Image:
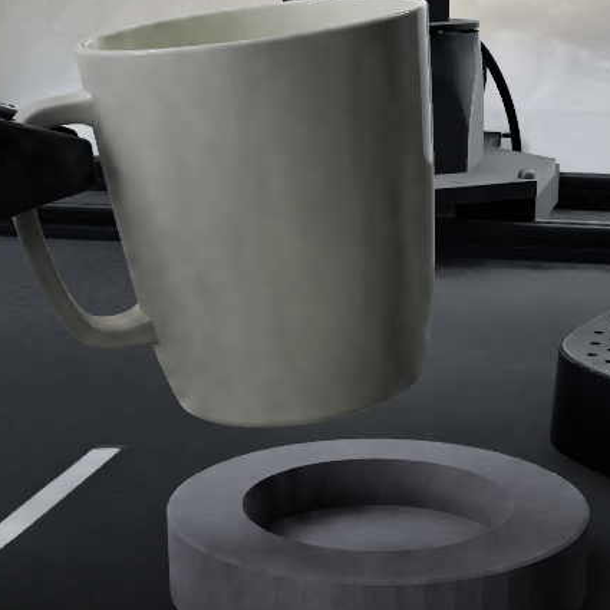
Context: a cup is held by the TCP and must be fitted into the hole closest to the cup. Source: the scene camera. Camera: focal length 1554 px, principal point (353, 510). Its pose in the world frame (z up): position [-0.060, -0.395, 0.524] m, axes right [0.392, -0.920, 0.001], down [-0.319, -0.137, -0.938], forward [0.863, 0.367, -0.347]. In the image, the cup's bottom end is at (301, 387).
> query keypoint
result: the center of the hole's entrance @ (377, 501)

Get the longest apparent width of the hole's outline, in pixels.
271
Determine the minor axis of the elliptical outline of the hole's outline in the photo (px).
92
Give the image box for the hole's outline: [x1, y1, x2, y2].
[242, 458, 513, 550]
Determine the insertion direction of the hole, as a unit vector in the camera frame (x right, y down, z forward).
[0.00, 0.94, 0.35]
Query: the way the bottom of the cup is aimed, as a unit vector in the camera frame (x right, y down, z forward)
[0.12, 0.91, 0.39]
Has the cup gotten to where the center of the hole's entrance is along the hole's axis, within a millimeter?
No
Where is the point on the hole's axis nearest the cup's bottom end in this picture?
(378, 377)
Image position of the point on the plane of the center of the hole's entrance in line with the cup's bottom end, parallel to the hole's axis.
(302, 513)
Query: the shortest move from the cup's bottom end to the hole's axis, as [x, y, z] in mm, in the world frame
[15.9, -14.0, 0.0]
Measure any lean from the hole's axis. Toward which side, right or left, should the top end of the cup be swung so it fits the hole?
right
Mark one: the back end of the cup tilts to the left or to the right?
left
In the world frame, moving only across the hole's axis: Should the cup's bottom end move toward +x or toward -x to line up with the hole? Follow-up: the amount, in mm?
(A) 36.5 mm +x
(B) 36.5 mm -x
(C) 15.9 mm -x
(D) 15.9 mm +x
D
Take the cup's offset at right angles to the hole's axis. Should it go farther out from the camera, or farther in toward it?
Farther out from the camera, 9.0 mm.
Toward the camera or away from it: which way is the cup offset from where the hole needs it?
Toward
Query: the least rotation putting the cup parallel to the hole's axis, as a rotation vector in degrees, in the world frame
[5, 5, 0]
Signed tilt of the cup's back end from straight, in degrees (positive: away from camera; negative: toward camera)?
-3°
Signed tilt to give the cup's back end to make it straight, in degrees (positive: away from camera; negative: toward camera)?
+3°
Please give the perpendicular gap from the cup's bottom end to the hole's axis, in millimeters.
21.2
